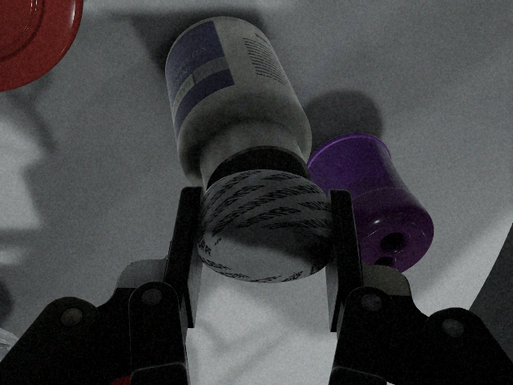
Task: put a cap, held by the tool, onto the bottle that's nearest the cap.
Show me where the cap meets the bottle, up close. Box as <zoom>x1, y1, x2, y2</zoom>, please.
<zoom>150, 110, 350, 310</zoom>
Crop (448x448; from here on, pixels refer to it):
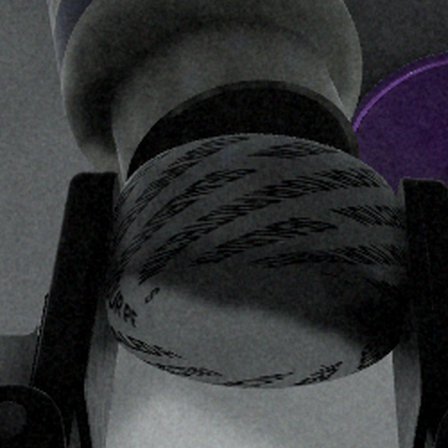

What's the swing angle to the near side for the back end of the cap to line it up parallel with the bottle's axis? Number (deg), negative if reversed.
12

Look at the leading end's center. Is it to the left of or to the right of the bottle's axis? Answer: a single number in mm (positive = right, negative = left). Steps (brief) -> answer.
Leading end at x=258, y=217, bottle at x=244, y=177
Gap along the axis ≈ 8.3 mm
Pushed straight on, it lands at x=246, y=179
Its miss has a component of 1.5 px right
Scale that way ≈ 7.11 px/mm
Offset = 1.5 / 7.11 = 0.2 mm
Final answer: 0.2

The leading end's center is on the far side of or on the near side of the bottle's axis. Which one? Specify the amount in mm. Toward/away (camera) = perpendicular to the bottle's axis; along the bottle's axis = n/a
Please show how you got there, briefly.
Leading end at x=258, y=217, bottle at x=244, y=177
Gap along the axis ≈ 8.3 mm
Pushed straight on, it lands at x=246, y=179
Its miss has a component of 1.7 px to the far side
Scale that way ≈ 5.34 px/mm
Offset = 1.7 / 5.34 = 0.3 mm
Final answer: 0.3 mm to the far side

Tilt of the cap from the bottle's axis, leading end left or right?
right

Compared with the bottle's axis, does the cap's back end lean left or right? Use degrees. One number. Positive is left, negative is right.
16

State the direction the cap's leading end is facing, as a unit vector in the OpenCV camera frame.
[0.04, -0.82, 0.57]

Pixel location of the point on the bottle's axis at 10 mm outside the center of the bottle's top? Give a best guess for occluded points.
x=259, y=225

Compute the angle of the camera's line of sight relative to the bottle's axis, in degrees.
42
